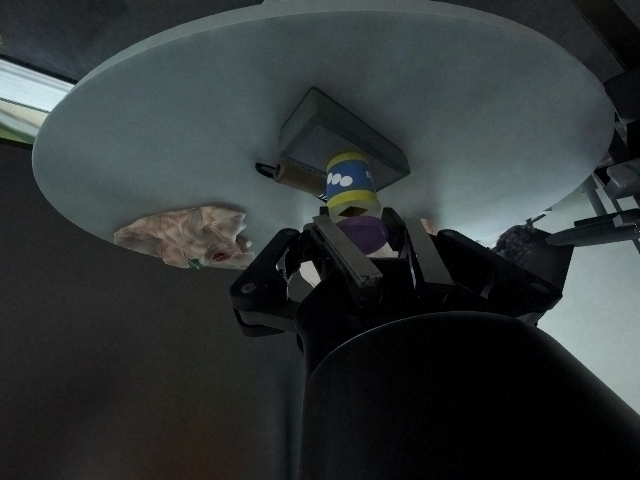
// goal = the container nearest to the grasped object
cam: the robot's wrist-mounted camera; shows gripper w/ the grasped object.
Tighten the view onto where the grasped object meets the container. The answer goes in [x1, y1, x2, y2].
[320, 180, 420, 280]
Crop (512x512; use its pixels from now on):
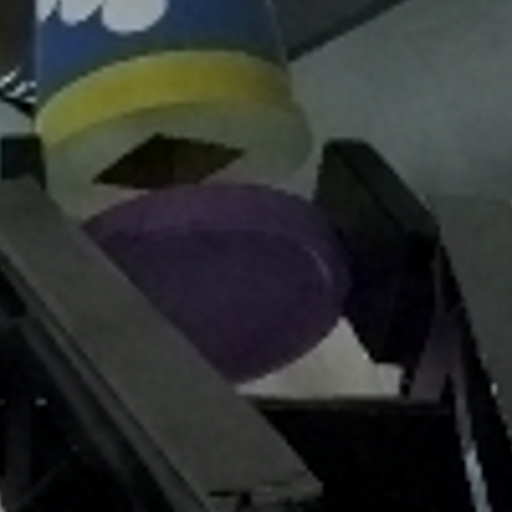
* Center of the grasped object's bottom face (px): [184, 288]
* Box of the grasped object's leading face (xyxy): [27, 180, 347, 371]
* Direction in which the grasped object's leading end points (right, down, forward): [-0.05, -0.81, 0.58]
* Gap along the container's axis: 22.0 mm
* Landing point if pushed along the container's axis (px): [169, 164]
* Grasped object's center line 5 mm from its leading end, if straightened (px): [188, 318]
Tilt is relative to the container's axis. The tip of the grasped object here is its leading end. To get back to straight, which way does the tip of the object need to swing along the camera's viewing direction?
Toward the camera
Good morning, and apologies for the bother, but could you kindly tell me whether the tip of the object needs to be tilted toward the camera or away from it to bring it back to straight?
Toward
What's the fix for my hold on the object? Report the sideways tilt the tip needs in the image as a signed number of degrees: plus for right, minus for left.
3°
